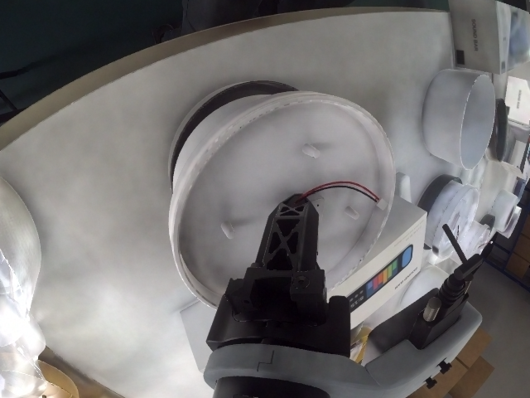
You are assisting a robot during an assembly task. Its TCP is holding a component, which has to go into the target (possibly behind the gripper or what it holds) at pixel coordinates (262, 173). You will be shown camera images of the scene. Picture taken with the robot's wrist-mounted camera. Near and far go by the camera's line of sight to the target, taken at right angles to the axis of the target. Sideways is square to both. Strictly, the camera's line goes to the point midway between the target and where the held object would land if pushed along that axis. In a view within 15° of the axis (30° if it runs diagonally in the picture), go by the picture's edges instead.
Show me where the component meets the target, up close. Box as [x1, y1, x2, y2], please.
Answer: [140, 60, 460, 380]
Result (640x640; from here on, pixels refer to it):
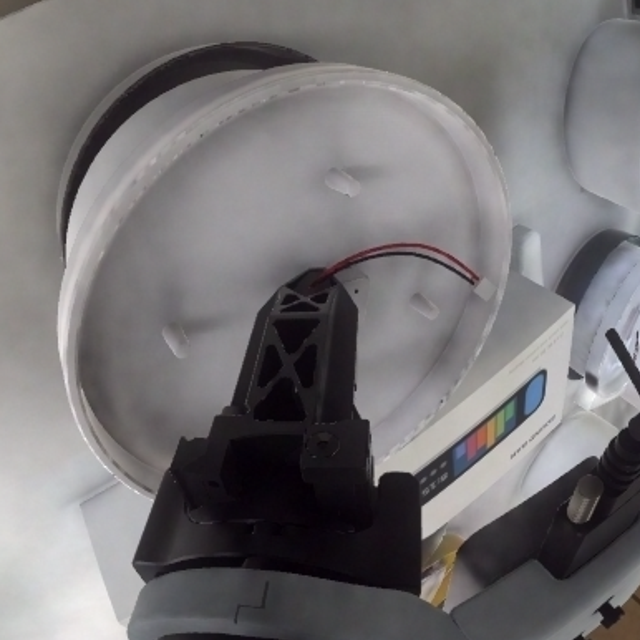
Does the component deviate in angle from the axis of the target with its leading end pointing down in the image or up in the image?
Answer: up
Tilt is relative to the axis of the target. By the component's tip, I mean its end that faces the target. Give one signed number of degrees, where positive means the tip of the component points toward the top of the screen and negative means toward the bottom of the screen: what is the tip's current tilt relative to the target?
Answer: 3.0
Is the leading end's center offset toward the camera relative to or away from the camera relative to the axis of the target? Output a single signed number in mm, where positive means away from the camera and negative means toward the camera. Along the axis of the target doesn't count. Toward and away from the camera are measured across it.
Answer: -9
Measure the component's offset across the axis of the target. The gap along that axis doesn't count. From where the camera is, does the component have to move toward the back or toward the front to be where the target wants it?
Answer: back
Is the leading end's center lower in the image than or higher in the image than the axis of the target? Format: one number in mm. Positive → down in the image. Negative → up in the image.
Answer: 7
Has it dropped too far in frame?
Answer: Yes
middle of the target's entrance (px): (244, 227)
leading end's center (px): (242, 246)
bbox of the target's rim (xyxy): [65, 47, 384, 377]
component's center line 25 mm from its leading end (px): (266, 270)
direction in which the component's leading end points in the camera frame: [-0.40, -0.44, 0.81]
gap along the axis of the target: 23 mm
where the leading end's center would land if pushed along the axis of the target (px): (222, 229)
